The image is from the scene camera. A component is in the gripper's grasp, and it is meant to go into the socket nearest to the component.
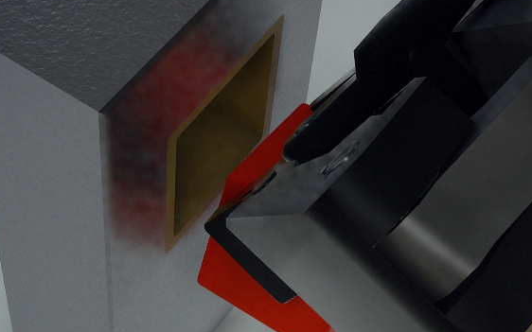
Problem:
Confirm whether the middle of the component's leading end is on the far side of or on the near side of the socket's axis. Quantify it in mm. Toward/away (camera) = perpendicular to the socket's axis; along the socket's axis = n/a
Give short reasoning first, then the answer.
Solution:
Leading end at [248, 191], socket at [223, 137]
Gap along the axis ≈ 5.1 mm
Pushed straight in, it lands at [227, 179]
Its miss has a component of 24.6 px to the far side
Scale that way ≈ 1.61 px/mm
Offset = 24.6 / 1.61 = 15.3 mm
Answer: far side, 15.3 mm
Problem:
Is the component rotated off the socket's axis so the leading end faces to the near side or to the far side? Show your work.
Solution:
If it were straight, the component would be seen about 74° from end-on
It's seen about 76° from end-on
Its back end leans 76 - 74 = 2° to the far side, so its leading end points to the near side
Answer: near side
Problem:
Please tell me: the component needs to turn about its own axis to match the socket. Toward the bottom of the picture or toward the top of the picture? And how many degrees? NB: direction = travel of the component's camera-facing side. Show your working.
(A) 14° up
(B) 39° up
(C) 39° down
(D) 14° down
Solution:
Across its leading end, its midline runs from [231, 243] to [266, 135]
Matched to the socket, that would run from [241, 232] to [255, 146]
So it's rolled about 14° toward the top of the picture
Answer: D
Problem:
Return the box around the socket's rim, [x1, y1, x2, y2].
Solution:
[173, 31, 275, 239]
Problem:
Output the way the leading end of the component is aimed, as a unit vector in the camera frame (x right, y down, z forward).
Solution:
[-0.83, -0.50, 0.25]
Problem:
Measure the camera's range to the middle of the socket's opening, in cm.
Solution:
24.1 cm
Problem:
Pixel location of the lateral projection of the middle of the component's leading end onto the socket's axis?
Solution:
[245, 150]
